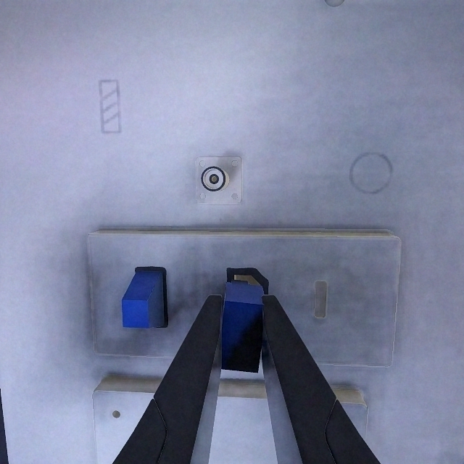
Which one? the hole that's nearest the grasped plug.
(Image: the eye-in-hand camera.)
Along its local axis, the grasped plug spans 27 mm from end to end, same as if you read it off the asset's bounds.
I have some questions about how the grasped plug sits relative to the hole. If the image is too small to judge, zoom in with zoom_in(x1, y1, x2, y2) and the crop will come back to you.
zoom_in(220, 250, 320, 350)
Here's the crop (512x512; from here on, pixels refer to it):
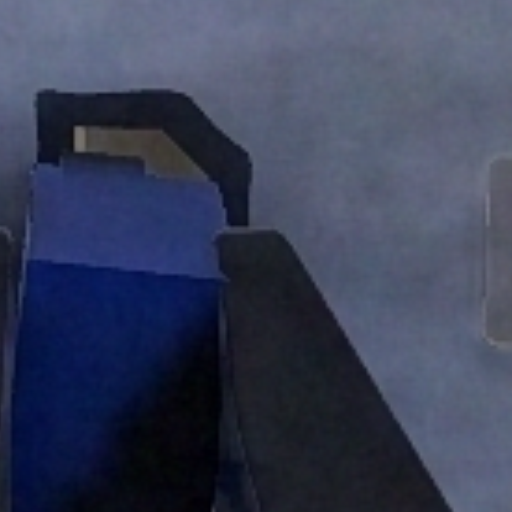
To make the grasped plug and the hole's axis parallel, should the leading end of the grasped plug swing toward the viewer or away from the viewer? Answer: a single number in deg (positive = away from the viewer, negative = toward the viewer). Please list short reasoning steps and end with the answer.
Leading end at [103, 265]
20 mm back along its center line: [110, 392]
If it were straight, that would be at [85, 384]
The difference has a component of 4.8 px away from the viewer
At about 15.73 px/mm, that's 4.8 / 15.73 = 0.3 mm
Its rear end leans asin(0.3 / 20) = 1° that way, so its leading end points toward the viewer
Final answer: 1
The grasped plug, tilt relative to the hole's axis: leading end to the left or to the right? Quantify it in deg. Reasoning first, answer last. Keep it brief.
Leading end at [103, 265]
20 mm back along its center line: [110, 392]
If it were straight, that would be at [85, 384]
The difference has a component of 25.4 px to the right
At about 16.66 px/mm, that's 25.4 / 16.66 = 1.5 mm
Its rear end leans asin(1.5 / 20) = 4° that way, so its leading end points to the left
Final answer: Left, 4°
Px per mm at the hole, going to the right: 13.6
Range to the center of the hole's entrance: 12.2 cm
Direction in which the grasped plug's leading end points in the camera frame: [0.01, -0.16, 0.99]
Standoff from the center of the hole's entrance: 2.8 mm
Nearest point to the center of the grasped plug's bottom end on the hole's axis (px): [135, 266]
